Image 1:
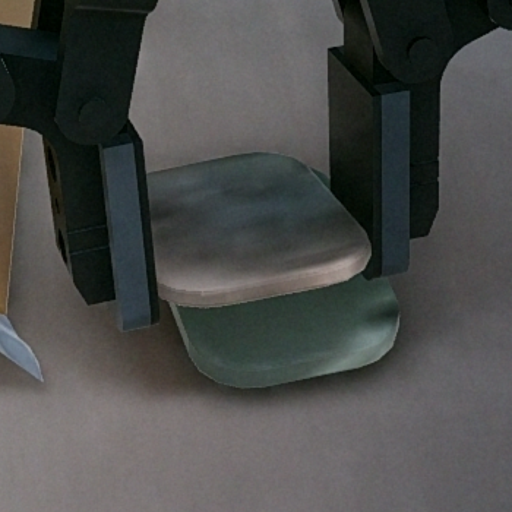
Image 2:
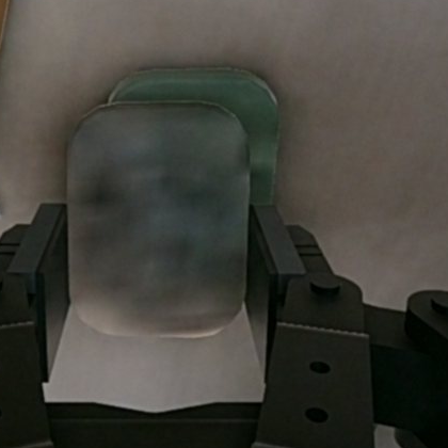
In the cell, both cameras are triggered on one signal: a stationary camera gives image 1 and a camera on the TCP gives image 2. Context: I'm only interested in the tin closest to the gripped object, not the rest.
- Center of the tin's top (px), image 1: (266, 258)
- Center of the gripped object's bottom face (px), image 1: (234, 234)
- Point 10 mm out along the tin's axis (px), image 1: (267, 218)
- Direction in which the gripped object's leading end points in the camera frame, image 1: [0.11, 0.89, 0.43]
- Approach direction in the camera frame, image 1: [0.05, 0.73, 0.68]
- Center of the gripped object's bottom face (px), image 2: (157, 218)
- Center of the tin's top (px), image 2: (189, 182)
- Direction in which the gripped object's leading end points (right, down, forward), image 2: [-0.01, -0.19, 0.98]
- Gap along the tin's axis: 11 mm
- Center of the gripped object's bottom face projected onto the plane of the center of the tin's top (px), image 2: (158, 191)
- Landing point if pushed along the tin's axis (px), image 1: (233, 275)

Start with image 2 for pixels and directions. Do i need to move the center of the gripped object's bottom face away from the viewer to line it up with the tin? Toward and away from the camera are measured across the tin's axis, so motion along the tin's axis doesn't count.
No

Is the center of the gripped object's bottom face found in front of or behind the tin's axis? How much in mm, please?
Behind, 3 mm

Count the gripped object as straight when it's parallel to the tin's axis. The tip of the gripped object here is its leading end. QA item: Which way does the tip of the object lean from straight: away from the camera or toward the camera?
The tip leans 17° away from the camera.

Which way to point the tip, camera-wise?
Toward the camera.

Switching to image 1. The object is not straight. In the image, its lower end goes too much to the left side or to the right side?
right

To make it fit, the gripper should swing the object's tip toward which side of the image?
Left
